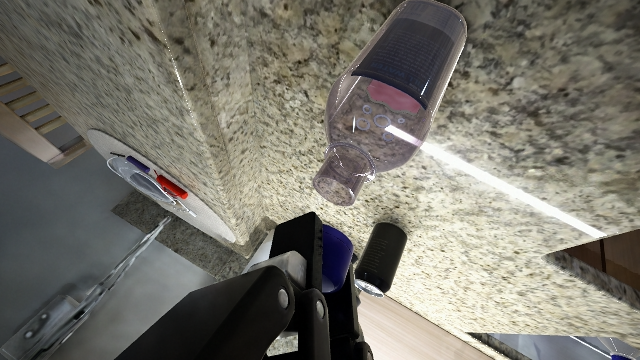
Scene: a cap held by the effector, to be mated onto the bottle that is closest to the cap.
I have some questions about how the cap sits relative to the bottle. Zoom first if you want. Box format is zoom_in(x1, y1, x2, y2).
zoom_in(260, 150, 390, 280)
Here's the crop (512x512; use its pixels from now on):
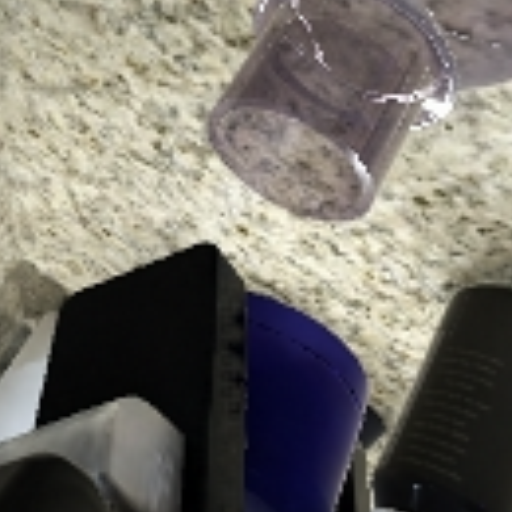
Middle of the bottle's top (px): x=288, y=162
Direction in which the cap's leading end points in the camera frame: [0.31, -0.67, 0.68]
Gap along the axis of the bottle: 2.54 cm
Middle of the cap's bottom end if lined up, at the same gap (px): x=196, y=318
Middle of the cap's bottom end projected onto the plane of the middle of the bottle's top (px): x=337, y=203

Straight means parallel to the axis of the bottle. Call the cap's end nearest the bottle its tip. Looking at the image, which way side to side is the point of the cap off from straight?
Left

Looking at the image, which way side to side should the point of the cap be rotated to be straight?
Right

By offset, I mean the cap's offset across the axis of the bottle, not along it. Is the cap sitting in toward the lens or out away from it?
out

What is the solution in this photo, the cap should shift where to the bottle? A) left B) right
A

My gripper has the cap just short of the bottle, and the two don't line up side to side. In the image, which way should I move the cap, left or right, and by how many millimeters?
Left, 8.5 mm

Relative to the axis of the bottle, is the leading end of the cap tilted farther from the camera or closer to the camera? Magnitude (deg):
12° farther
